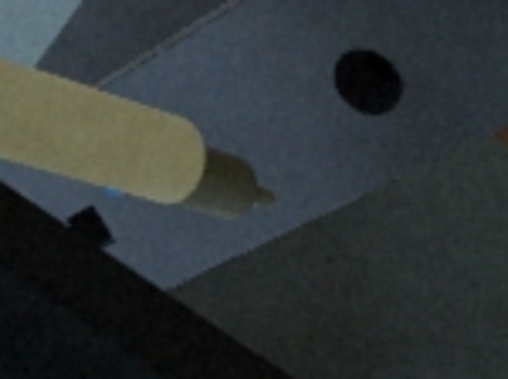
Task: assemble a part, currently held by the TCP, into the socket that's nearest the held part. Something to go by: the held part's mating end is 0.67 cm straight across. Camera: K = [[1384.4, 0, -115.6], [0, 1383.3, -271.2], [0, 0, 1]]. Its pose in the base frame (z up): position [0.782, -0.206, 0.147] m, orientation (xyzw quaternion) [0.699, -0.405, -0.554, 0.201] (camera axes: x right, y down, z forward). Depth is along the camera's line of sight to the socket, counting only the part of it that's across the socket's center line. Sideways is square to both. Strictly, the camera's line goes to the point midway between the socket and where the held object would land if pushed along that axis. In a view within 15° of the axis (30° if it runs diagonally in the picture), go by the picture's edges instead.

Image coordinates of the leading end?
(273, 200)

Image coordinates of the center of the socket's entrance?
(367, 82)

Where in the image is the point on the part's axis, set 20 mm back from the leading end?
(150, 163)

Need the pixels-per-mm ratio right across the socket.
8.6

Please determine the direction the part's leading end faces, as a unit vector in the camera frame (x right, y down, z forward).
[0.78, 0.36, 0.50]

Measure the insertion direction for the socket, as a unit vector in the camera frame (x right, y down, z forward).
[0.62, -0.16, 0.77]

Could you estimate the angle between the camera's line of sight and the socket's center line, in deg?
30

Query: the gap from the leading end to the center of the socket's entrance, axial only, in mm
28.1

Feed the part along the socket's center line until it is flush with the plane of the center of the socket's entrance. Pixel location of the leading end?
(361, 108)

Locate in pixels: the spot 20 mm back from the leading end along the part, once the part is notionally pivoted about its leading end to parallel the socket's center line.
(194, 283)

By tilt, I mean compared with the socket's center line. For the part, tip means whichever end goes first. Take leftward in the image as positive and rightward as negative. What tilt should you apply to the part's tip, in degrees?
33°

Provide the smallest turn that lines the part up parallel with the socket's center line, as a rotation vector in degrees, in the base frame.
[27, -10, -20]

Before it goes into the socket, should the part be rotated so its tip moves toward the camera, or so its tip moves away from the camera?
It should be rotated so its tip moves toward the camera.

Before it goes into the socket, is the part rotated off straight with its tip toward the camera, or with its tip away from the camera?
It's rotated with its tip away from the camera.

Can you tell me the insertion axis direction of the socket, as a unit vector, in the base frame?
[-0.63, -0.27, -0.73]

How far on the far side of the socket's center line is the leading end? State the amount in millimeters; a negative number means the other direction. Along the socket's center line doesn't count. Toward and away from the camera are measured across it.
3.3

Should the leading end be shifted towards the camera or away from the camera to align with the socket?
towards
